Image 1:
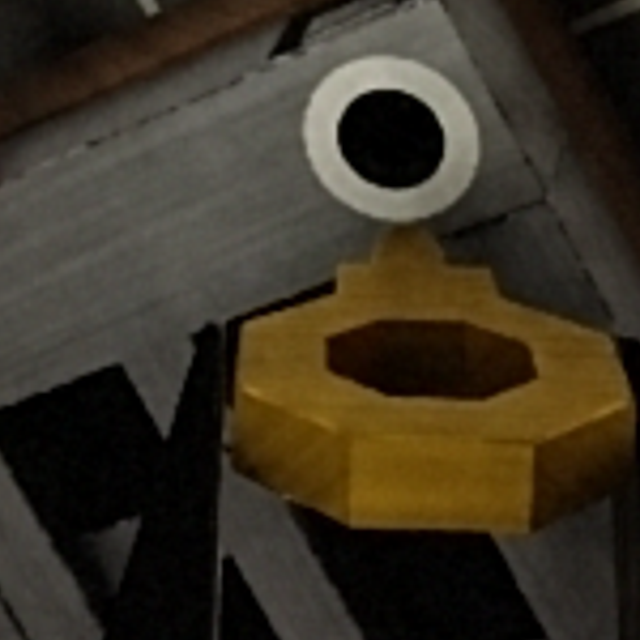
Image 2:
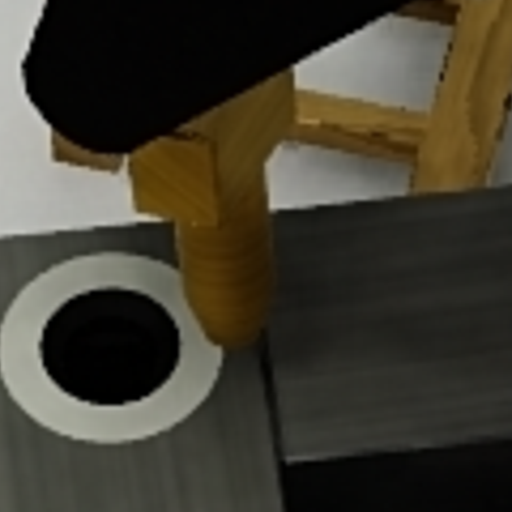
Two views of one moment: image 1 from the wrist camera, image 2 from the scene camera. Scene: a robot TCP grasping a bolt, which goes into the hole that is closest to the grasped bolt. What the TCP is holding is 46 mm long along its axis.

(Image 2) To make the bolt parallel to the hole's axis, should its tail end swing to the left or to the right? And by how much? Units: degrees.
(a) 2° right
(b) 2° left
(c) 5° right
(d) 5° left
c

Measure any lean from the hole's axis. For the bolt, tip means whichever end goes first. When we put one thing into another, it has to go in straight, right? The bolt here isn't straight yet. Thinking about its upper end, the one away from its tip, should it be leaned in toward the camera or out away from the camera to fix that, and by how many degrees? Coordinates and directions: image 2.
In toward the camera, 16 degrees.

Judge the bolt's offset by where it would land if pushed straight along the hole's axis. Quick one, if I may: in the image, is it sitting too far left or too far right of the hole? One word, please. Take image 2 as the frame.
right

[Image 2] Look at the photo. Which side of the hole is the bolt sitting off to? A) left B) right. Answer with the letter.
B

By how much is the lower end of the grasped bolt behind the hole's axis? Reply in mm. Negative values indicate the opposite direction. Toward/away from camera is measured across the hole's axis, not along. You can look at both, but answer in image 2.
-1.3

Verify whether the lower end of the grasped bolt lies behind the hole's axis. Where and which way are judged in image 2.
No
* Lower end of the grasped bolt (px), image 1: (405,246)
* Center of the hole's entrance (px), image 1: (390,139)
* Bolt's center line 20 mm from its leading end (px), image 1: (418,333)
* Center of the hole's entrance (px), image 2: (110,346)
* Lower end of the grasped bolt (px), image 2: (233,332)
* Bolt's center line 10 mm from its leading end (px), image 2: (221,210)
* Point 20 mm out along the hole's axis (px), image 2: (103,164)
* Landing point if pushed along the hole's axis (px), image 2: (232,360)
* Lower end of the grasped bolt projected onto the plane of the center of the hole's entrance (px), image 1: (412,227)

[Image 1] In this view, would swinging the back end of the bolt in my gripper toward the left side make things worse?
No

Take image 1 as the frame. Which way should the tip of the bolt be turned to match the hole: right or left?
Right
